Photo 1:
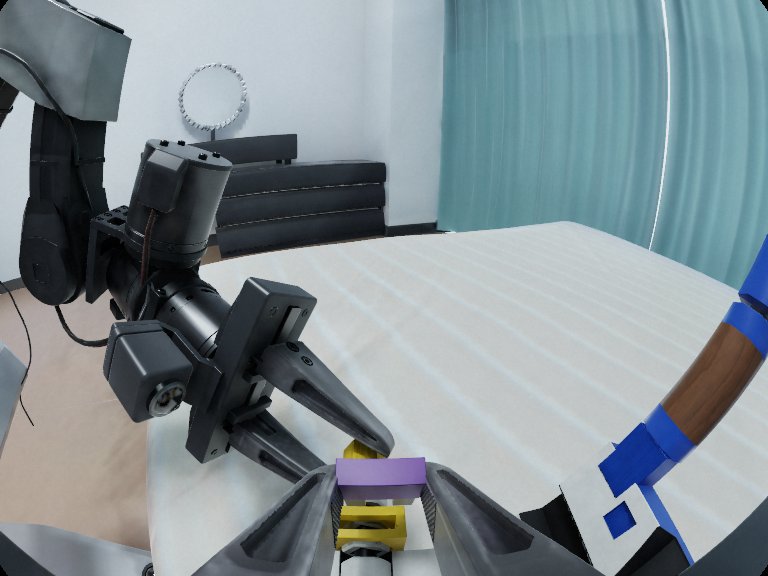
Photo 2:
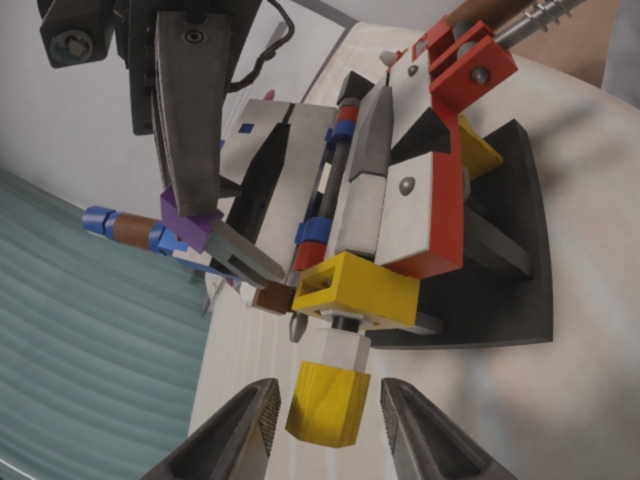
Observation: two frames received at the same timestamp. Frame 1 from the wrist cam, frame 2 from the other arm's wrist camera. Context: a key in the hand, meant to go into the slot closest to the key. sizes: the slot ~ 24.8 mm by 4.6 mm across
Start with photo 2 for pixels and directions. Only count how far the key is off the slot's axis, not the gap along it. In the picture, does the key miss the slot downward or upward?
It misses downward in the picture.
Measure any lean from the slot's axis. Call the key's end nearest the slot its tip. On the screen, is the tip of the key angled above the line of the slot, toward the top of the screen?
No
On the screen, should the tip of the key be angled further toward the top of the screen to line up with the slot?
Yes
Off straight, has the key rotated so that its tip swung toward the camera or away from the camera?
Toward the camera
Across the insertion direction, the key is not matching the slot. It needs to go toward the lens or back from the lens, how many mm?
Toward the lens, 4 mm.
